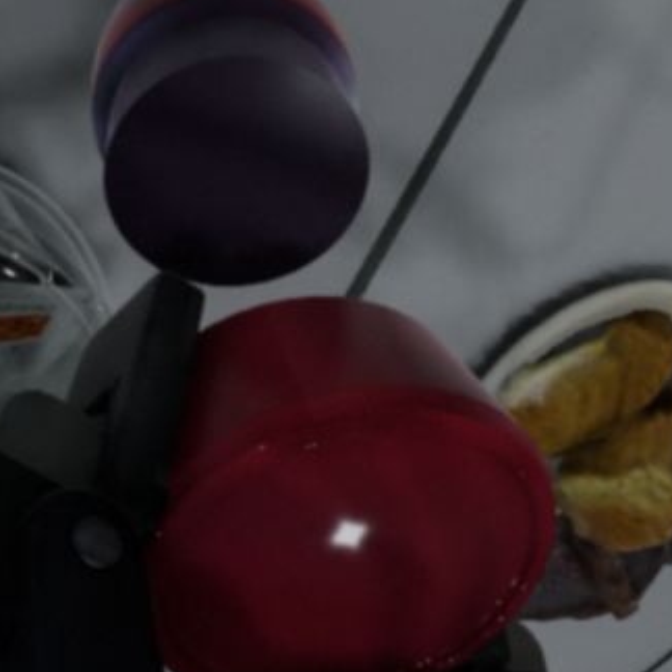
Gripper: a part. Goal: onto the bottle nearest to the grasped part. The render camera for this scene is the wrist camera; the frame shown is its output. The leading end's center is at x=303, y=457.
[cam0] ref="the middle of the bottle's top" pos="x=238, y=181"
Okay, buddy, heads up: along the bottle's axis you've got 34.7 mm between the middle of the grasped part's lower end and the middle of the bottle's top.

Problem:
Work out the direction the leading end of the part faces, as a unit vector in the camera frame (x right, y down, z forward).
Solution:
[-0.30, -0.27, 0.92]

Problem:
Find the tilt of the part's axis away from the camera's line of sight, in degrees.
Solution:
38

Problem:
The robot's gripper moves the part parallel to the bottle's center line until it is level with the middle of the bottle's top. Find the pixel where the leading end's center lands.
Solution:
x=267, y=302

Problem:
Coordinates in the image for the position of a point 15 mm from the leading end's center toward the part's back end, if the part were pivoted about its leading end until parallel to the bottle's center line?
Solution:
x=324, y=544

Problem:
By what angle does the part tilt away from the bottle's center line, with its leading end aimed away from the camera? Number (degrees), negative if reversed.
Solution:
15

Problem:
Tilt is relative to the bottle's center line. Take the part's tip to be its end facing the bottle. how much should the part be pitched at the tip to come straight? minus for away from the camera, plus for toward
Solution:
+15°

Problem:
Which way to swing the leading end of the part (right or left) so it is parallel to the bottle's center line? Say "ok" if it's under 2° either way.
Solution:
Right

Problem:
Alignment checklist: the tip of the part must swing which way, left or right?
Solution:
right

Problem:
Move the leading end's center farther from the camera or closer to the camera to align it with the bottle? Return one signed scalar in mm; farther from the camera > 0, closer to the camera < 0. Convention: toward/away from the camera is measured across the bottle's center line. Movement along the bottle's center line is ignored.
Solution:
-25.3

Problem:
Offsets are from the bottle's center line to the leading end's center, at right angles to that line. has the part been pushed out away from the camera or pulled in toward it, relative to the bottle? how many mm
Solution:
pushed out away from the camera, 25.3 mm

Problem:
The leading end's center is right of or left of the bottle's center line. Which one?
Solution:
Right
